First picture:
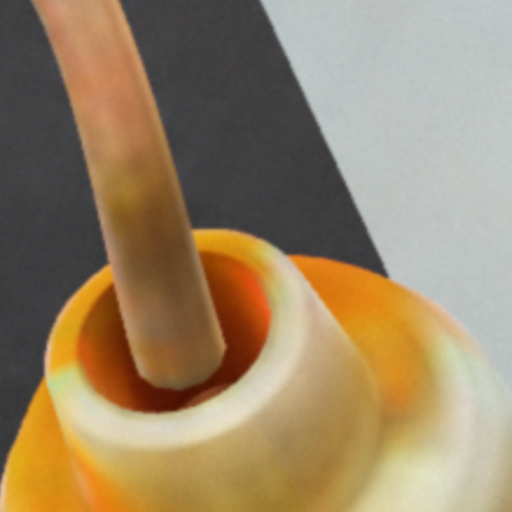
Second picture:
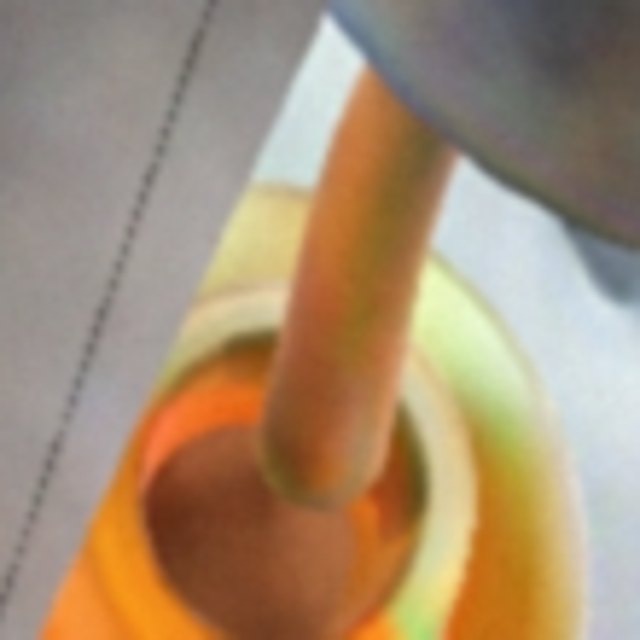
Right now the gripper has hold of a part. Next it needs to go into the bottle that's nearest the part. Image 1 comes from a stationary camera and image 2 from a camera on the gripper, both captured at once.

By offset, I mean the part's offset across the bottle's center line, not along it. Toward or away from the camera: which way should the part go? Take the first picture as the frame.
Away from the camera

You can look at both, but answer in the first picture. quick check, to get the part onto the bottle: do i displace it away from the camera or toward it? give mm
away from the camera, 2.6 mm

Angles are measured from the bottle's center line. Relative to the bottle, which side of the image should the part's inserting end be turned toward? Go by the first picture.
Right

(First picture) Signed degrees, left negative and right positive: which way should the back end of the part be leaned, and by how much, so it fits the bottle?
-2°

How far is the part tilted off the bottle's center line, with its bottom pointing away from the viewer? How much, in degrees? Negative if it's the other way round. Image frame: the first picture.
4
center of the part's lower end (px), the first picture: (182, 358)
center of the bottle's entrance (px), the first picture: (175, 333)
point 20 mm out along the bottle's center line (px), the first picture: (92, 174)
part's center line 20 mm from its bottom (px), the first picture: (115, 208)
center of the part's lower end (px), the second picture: (317, 446)
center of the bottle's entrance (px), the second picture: (283, 487)
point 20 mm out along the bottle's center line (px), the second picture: (343, 402)
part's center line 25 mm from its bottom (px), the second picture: (404, 289)
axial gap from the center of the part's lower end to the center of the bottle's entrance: 0.02 cm
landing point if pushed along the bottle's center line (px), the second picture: (316, 447)
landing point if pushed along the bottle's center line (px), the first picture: (183, 359)
